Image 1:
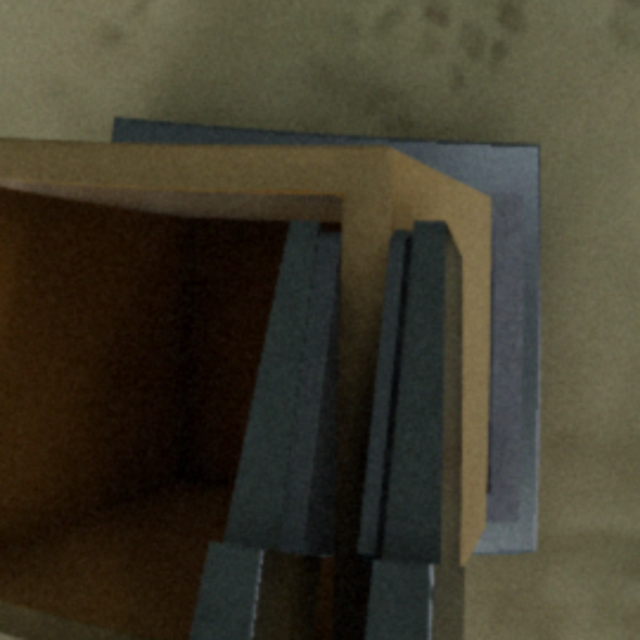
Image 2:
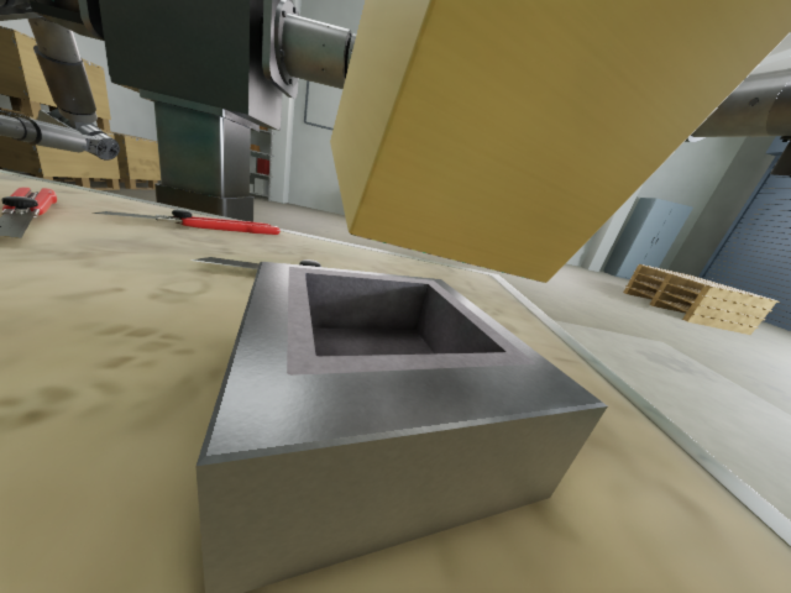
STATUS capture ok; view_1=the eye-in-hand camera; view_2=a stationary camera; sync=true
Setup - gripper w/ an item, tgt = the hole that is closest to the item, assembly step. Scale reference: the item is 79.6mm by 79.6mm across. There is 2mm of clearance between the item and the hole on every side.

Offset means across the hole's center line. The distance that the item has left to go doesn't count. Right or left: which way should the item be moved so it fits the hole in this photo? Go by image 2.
left
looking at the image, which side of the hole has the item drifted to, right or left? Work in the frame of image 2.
right
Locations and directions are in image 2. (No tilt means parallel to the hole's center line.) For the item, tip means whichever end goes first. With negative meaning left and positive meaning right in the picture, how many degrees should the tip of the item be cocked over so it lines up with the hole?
13°
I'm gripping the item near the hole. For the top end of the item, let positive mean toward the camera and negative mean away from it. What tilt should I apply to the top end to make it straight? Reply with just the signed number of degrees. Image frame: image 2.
-16
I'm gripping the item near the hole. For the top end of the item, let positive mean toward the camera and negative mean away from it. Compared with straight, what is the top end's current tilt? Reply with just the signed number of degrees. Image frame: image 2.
16
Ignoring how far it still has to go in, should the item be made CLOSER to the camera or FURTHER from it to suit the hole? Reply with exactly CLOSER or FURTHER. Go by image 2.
FURTHER
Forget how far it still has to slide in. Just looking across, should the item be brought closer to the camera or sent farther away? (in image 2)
farther away
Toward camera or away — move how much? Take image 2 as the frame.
9.2 mm away from the camera.
